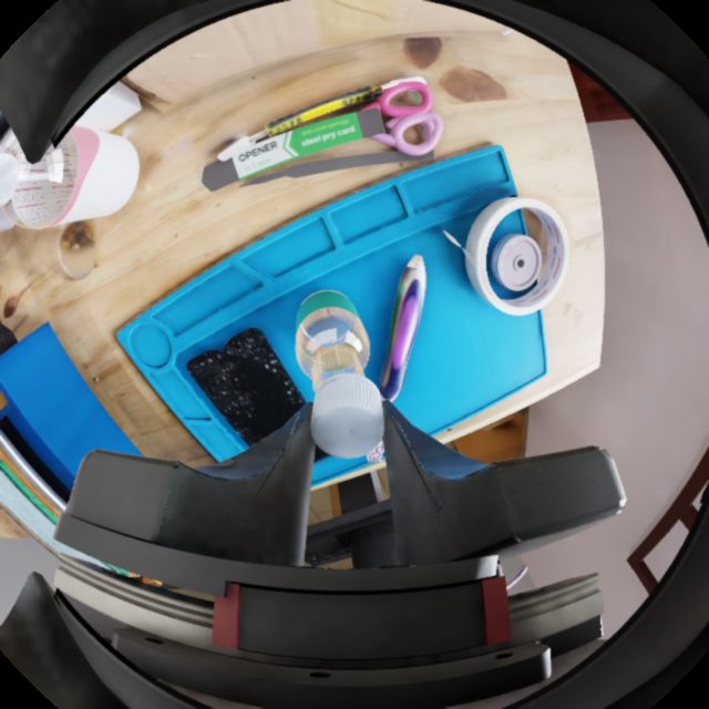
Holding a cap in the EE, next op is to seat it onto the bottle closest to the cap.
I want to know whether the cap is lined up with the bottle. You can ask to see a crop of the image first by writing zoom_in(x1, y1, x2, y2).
zoom_in(280, 340, 410, 470)
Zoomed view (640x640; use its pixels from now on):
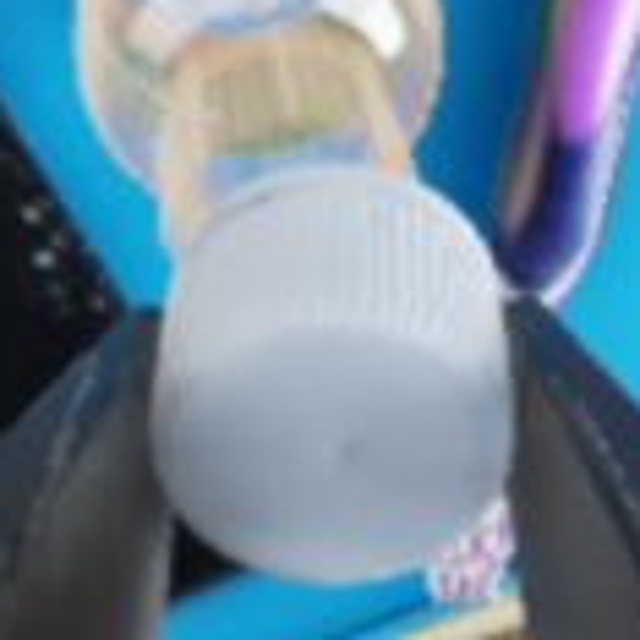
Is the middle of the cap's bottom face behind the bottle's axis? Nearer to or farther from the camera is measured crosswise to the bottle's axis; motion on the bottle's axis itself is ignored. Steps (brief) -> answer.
Leading end at (333, 305), bottle at (297, 233)
Gap along the axis ≈ 5.4 mm
Pushed straight on, it lands at (326, 274)
Its miss has a component of 45.8 px away from the viewer
Scale that way ≈ 8.38 px/mm
Offset = 45.8 / 8.38 = 5.5 mm
So: yes
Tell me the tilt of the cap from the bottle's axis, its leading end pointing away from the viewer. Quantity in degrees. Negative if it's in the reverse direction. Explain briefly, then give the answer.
Leading end at (333, 305)
20 mm back along its center line: (331, 436)
If it were straight, that would be at (364, 438)
The difference has a component of 8.2 px toward the viewer
At about 8.69 px/mm, that's 8.2 / 8.69 = 0.9 mm
Its rear end leans asin(0.9 / 20) = 3° that way, so its leading end points away from the viewer
So: 3
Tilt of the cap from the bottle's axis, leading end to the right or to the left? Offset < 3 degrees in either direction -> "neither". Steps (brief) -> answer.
Leading end at (333, 305)
20 mm back along its center line: (331, 436)
If it were straight, that would be at (364, 438)
The difference has a component of 31.3 px to the left
At about 11.62 px/mm, that's 31.3 / 11.62 = 2.7 mm
Its rear end leans asin(2.7 / 20) = 8° that way, so its leading end points to the right
So: right
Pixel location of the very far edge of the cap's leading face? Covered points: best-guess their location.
(359, 432)
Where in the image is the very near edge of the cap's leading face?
(304, 164)
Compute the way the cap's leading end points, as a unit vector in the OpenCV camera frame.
[-0.01, -0.43, 0.90]
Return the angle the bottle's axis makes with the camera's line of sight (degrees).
33 degrees
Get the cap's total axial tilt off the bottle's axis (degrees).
8 degrees
